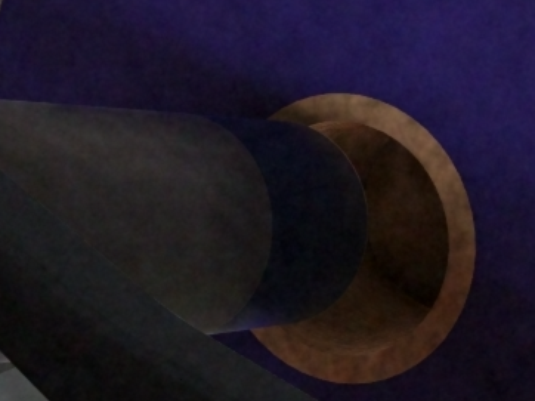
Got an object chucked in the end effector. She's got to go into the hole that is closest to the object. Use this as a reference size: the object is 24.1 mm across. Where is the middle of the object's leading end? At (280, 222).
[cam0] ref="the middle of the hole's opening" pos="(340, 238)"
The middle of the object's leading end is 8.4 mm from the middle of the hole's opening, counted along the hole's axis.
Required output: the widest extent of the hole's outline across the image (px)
236 px

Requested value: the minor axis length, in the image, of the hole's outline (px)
207 px

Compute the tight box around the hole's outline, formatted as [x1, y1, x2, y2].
[239, 121, 448, 355]

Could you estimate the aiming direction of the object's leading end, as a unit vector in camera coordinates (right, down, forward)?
[0.49, 0.06, 0.87]

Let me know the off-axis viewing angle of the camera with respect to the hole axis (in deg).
28 deg

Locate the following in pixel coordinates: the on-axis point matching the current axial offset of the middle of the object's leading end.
(308, 246)

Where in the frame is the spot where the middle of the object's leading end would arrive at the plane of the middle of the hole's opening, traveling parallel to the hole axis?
(313, 215)

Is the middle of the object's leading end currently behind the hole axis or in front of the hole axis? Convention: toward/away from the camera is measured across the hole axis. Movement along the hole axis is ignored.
behind

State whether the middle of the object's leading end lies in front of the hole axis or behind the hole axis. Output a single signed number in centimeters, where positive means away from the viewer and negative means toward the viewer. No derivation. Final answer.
0.3

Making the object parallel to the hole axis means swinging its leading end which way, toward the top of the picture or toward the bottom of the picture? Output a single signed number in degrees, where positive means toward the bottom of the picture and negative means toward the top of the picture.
-5

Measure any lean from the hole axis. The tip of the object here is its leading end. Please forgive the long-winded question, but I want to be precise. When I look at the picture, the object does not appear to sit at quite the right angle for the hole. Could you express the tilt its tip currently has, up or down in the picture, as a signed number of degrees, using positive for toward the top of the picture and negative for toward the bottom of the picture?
-5°
